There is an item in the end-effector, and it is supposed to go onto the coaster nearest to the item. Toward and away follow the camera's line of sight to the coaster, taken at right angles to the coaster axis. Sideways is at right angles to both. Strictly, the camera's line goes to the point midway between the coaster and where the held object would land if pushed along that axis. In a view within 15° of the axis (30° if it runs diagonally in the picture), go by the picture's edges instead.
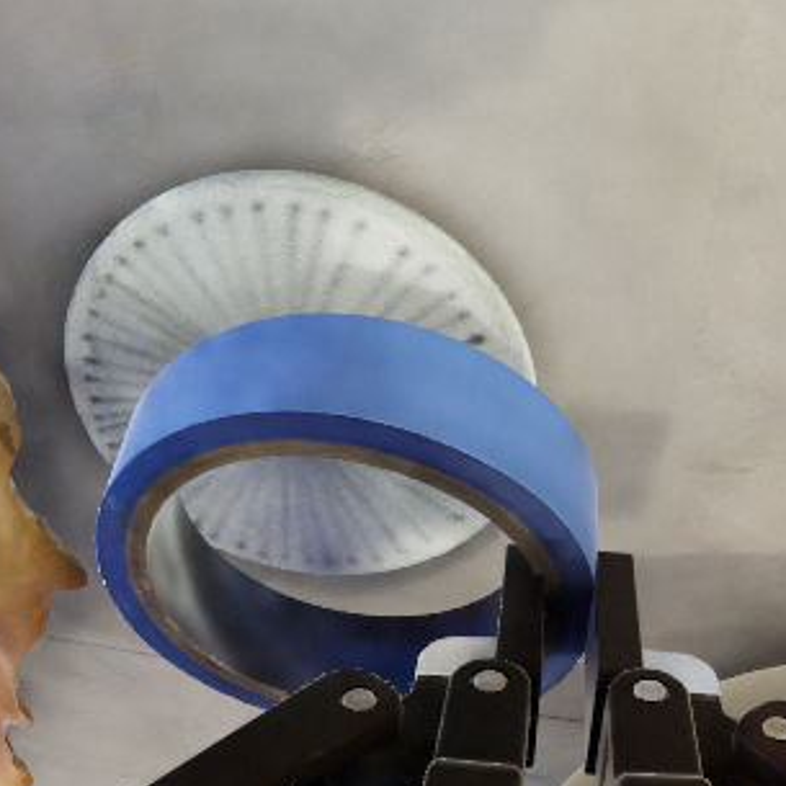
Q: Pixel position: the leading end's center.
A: [357, 504]
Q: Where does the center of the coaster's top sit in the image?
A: [287, 406]
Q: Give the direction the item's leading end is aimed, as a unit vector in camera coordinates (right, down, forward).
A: [0.09, -0.81, 0.58]
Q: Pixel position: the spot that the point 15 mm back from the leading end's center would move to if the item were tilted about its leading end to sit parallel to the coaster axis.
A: [340, 559]
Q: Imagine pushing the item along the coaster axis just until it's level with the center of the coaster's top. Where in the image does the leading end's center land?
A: [379, 435]
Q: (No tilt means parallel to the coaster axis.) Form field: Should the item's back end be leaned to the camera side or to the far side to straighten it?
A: The back end should be leaned 4° to the camera side.
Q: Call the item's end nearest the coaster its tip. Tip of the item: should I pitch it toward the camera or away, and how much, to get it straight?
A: Away, 4°
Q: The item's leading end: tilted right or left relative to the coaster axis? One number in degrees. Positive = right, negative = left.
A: -5
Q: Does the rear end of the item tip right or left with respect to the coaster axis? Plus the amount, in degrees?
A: 5 deg right
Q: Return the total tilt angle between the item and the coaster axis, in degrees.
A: 6
